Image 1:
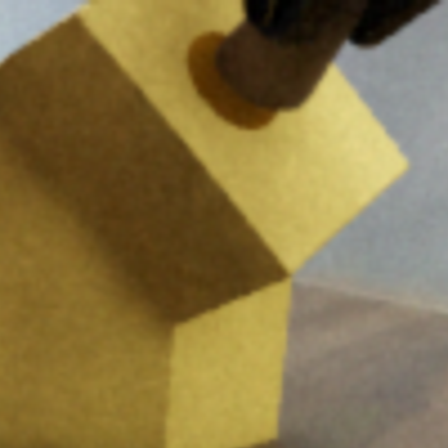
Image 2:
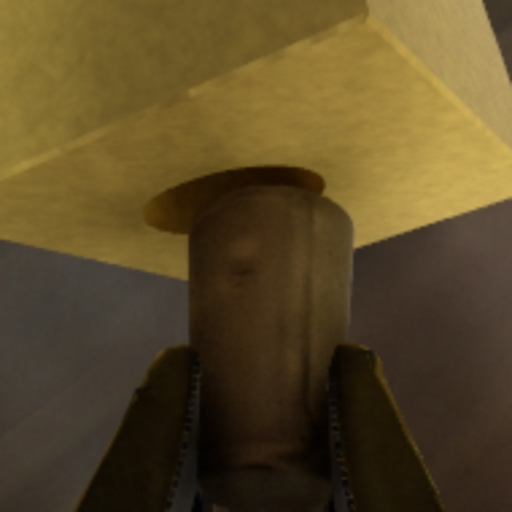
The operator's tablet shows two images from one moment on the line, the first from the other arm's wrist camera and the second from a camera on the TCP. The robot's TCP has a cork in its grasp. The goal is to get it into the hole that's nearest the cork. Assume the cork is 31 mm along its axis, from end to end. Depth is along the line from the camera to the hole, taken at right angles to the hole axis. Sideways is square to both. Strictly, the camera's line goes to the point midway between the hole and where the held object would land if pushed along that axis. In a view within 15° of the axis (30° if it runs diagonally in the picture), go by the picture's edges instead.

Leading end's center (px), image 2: (271, 230)
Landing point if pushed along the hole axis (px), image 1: (247, 82)
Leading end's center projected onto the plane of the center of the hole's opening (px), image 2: (265, 197)
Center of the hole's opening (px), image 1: (233, 80)
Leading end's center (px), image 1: (262, 74)
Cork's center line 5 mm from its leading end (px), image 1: (273, 60)
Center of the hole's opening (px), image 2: (234, 202)
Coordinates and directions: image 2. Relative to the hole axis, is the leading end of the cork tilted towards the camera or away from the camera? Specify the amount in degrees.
15° away
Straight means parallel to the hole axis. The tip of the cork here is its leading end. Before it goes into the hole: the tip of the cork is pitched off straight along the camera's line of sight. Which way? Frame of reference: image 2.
Away from the lens
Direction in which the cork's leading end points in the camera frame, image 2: [0.02, -0.75, 0.66]
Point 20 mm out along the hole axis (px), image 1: (302, 45)
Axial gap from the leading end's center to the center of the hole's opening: 4.4 mm
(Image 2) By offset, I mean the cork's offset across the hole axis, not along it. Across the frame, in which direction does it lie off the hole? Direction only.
right
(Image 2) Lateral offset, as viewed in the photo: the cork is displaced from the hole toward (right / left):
Right
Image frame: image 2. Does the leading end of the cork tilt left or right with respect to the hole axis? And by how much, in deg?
11° right
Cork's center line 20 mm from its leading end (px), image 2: (267, 387)
